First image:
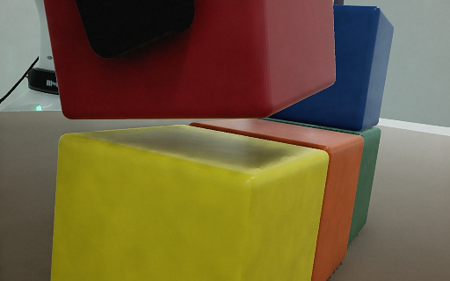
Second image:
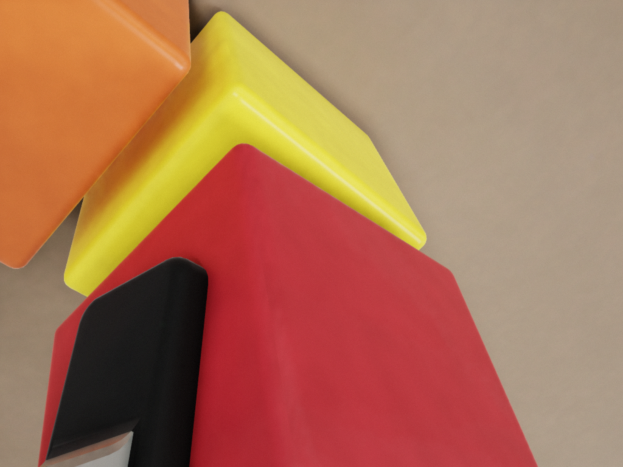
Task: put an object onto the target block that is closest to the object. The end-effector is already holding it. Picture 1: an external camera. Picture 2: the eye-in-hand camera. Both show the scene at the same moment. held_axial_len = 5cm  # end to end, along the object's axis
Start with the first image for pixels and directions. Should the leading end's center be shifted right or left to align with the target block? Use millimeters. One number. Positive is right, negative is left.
0
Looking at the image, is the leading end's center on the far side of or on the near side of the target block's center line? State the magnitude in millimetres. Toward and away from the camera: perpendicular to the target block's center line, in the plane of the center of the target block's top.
0 mm
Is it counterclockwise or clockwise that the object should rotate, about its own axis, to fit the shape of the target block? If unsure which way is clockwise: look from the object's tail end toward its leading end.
Clockwise
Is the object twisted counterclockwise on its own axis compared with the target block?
Yes
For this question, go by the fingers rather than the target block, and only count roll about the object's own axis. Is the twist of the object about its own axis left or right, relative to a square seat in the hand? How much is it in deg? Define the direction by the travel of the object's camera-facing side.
Right, 4.5°
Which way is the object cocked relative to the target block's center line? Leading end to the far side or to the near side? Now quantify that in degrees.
Far side, 3.5°
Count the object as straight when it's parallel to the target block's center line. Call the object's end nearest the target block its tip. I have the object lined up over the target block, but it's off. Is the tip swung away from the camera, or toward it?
Away from the camera.
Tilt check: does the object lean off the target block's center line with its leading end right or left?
Right
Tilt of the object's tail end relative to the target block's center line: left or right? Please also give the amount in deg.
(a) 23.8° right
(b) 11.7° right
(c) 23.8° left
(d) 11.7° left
d
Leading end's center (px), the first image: (211, 101)
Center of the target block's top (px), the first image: (206, 142)
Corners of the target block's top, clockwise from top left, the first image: (55, 132), (180, 123), (331, 150), (254, 177)
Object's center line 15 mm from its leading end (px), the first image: (205, 38)
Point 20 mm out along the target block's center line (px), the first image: (215, 60)
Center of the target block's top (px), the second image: (252, 263)
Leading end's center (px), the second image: (259, 296)
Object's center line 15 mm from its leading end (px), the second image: (271, 369)
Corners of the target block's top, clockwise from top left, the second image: (236, 82), (433, 242), (264, 395), (58, 286)
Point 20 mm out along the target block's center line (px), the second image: (264, 335)
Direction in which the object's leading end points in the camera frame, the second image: [-0.18, -0.70, 0.69]
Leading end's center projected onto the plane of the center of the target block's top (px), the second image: (254, 263)
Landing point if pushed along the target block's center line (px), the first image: (206, 142)
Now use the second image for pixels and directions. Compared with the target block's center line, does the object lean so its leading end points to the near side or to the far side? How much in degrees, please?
Near side, 12.2°
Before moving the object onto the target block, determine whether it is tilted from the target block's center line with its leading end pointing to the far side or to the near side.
Near side
